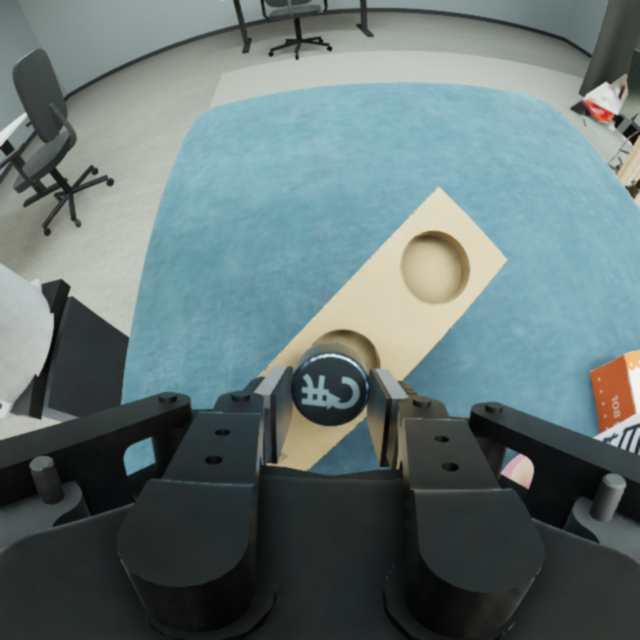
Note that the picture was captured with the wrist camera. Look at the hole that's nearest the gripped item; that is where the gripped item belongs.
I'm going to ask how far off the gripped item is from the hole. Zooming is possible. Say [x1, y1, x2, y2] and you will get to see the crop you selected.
[200, 270, 380, 450]
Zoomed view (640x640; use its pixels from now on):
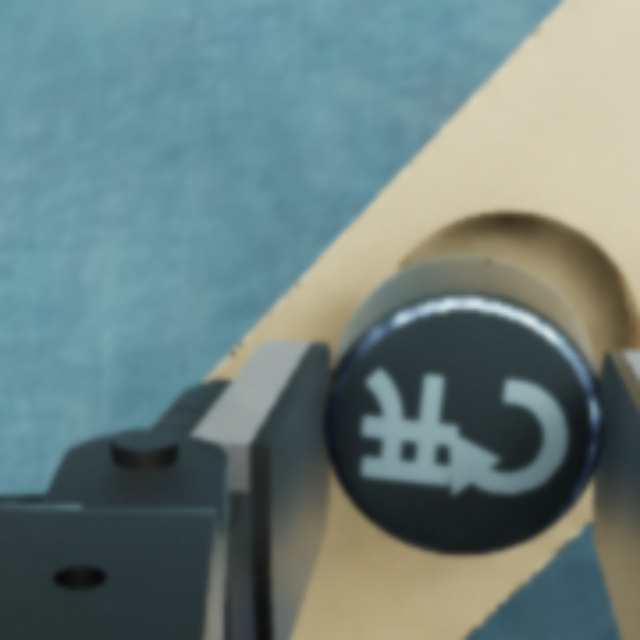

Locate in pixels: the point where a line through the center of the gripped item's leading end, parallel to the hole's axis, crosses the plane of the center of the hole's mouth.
(464,348)

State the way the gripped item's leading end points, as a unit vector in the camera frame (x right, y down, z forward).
[0.04, -0.11, 0.99]

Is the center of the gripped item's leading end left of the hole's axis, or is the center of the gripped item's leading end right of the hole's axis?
Left

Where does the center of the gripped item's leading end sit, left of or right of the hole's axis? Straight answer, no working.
Left

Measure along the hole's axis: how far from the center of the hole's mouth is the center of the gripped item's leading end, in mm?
Unclear when looking along the axis: about 8 to 25 mm. A look from the side would settle it.

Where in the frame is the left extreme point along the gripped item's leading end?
(335,379)

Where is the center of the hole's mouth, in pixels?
(507,347)

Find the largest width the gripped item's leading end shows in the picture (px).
259 px

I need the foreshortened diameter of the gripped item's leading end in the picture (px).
246 px

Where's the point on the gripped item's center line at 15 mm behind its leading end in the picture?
(464,421)

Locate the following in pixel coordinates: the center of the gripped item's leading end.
(465,380)

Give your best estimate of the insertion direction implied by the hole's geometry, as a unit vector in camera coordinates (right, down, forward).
[0.03, -0.06, 1.00]

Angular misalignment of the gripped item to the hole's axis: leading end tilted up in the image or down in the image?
Up

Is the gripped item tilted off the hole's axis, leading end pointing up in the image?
Yes
